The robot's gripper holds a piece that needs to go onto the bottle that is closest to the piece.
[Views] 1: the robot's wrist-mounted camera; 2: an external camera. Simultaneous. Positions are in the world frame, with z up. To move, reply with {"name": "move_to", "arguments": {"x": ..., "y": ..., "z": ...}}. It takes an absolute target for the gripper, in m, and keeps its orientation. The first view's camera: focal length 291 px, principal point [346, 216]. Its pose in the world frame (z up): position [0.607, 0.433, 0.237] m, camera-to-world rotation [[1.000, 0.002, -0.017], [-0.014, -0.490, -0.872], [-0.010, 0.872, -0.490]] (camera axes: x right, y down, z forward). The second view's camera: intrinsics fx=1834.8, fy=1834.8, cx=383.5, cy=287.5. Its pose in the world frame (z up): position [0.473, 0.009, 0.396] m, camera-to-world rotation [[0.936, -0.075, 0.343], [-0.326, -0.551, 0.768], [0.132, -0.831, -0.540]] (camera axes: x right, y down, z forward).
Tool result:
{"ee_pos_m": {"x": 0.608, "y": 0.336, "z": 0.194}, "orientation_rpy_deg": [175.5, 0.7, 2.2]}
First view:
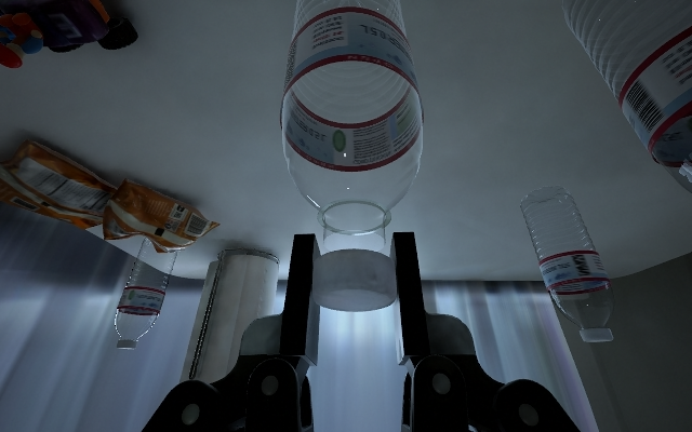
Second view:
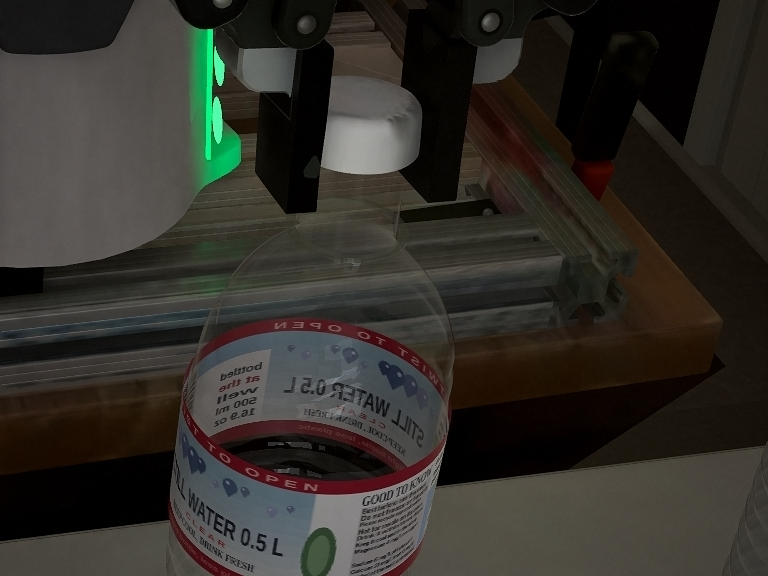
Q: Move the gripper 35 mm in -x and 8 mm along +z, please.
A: {"name": "move_to", "arguments": {"x": 0.573, "y": 0.336, "z": 0.202}}
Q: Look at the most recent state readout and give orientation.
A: [175.5, 0.7, 2.2]
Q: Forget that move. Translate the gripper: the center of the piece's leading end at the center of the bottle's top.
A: {"name": "move_to", "arguments": {"x": 0.608, "y": 0.334, "z": 0.185}}
